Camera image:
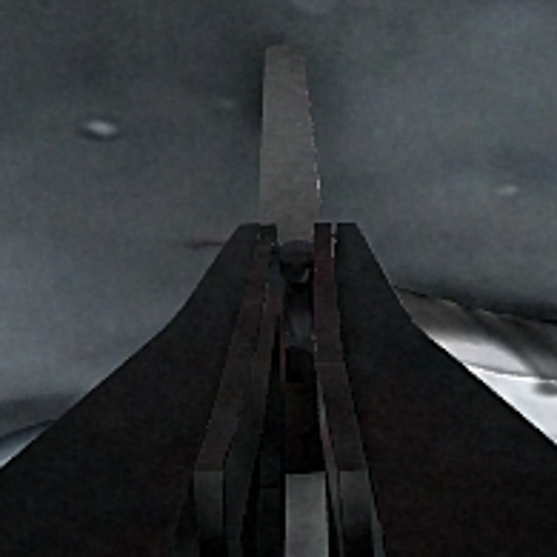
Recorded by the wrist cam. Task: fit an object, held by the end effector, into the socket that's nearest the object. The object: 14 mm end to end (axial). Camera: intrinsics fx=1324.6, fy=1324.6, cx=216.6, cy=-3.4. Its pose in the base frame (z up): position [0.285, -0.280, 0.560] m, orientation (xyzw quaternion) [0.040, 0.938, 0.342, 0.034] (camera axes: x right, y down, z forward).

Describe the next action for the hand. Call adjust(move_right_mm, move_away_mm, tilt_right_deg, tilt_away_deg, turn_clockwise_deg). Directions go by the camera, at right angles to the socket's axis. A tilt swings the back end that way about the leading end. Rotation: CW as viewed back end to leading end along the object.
adjust(-1.8, -3.0, 0, -15, 0)
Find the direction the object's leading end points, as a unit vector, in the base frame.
[-0.02, 0.97, 0.26]
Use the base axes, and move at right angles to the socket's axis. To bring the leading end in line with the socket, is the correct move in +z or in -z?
+z
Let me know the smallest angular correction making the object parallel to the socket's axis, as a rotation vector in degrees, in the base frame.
[-15, 0, -1]
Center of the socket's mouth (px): x=295, y=364
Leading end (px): x=305, y=334
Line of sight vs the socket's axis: 34.6 deg
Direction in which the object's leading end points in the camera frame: [0.10, 0.90, 0.42]
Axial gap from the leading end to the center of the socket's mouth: 2.3 mm
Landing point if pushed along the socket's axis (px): x=306, y=344
